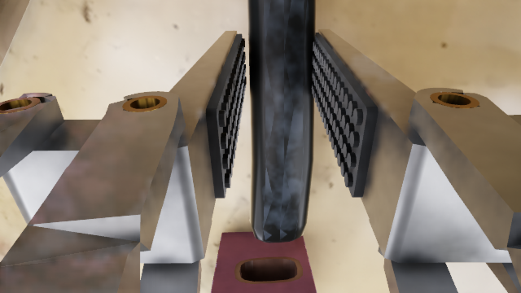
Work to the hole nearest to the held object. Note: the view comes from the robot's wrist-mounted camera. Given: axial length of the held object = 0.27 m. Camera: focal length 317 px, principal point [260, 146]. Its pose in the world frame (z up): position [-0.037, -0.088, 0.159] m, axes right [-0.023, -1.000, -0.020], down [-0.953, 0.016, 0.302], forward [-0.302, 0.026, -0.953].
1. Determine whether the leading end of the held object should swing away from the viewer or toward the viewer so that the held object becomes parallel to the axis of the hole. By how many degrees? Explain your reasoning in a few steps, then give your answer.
If it were straight, the held object would be seen about 56° from end-on
It's seen about 52° from end-on
Its tail end leans 56 - 52 = 4° toward the viewer, so its leading end points away from the viewer
=> Toward, 4°
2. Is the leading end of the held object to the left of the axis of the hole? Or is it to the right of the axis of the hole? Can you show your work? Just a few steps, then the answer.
Leading end at [277, 237], hole at [268, 269]
Gap along the axis ≈ 15.5 mm
Pushed straight in, it lands at [278, 265]
Its miss has a component of 9.6 px to the right
Scale that way ≈ 2.1 px/mm
Offset = 9.6 / 2.1 = 4.6 mm
=> Right
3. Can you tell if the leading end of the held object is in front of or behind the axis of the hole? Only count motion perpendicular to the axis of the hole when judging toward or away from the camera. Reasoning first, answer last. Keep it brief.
Leading end at [277, 237], hole at [268, 269]
Gap along the axis ≈ 15.5 mm
Pushed straight in, it lands at [278, 265]
Its miss has a component of 4.3 px away from the viewer
Scale that way ≈ 1.39 px/mm
Offset = 4.3 / 1.39 = 3.1 mm
=> Behind
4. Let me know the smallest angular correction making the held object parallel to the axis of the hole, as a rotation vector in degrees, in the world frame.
[0, 5, 1]
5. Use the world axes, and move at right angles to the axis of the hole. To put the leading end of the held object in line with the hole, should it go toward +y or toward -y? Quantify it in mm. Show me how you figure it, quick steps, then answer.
Move to the right ≈ -4.6 mm, along [0.00, -1.00, 0.01]
Move away from the viewer ≈ -3.1 mm, along [0.00, -0.01, -1.00]
y: -4.6 × -1.0 + -3.1 × -0.01 = 4.6 mm
=> +y, 4.6 mm
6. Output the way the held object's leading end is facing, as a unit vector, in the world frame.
[-1.00, 0.01, -0.08]
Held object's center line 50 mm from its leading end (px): [278, 137]
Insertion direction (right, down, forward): [0.02, 0.95, 0.30]
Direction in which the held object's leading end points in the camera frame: [0.01, 0.93, 0.38]
